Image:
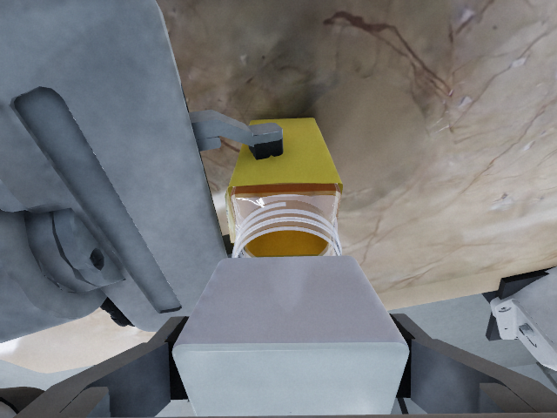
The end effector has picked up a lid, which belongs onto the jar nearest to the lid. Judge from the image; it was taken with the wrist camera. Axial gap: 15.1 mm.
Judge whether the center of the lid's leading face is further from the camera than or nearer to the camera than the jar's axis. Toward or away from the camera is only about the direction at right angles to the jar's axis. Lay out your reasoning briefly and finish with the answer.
Leading end at (288, 307), jar at (287, 267)
Gap along the axis ≈ 15.1 mm
Pushed straight on, it lands at (287, 276)
Its miss has a component of 8.6 px further from the camera
Scale that way ≈ 1.37 px/mm
Offset = 8.6 / 1.37 = 6.3 mm
Answer: further
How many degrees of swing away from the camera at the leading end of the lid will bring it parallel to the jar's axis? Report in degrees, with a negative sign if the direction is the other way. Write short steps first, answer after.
If it were straight, the lid would be seen about 61° from end-on
It's seen about 48° from end-on
Its rear end leans 61 - 48 = 13° nearer to the camera, so its leading end points further from the camera
Answer: -13
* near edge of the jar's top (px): (286, 227)
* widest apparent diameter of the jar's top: 109 px
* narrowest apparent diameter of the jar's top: 70 px
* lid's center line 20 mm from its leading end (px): (289, 357)
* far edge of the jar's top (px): (288, 297)
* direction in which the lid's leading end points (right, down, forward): [0.02, -0.42, 0.91]
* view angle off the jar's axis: 52 degrees
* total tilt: 13 degrees
